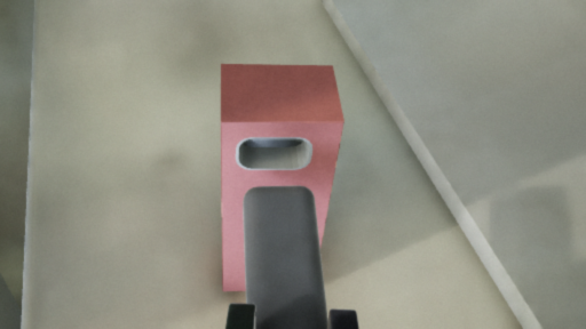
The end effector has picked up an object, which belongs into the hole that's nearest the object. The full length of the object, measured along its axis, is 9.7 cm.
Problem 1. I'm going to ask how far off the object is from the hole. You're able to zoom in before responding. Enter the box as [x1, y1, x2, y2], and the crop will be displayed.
[60, 29, 360, 329]
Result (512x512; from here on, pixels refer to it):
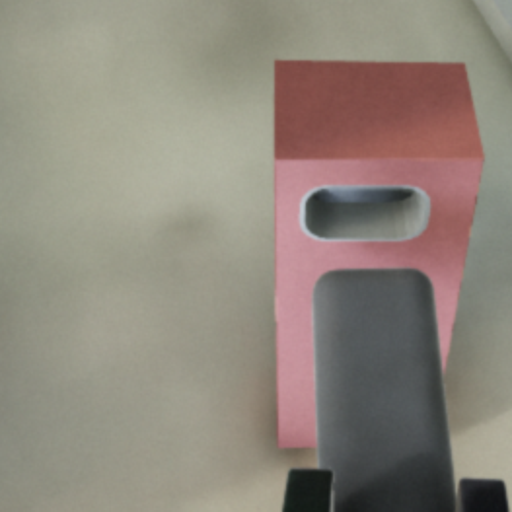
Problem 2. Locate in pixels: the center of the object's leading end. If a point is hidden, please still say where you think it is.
(371, 276)
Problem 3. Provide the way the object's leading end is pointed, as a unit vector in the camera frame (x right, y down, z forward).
[-0.08, -0.84, 0.54]
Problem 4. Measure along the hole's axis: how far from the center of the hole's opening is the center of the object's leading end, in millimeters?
14.7 mm
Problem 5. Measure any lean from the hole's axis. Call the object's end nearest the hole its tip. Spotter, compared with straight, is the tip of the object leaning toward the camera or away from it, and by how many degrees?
Toward the camera, 11°
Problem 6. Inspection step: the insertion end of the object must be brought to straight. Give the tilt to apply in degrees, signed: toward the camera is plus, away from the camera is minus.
-11°
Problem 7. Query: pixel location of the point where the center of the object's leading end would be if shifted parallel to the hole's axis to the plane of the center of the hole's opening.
(367, 224)
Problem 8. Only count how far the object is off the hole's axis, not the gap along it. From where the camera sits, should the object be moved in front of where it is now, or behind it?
in front
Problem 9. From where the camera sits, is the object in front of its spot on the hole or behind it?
behind
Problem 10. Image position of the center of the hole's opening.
(365, 213)
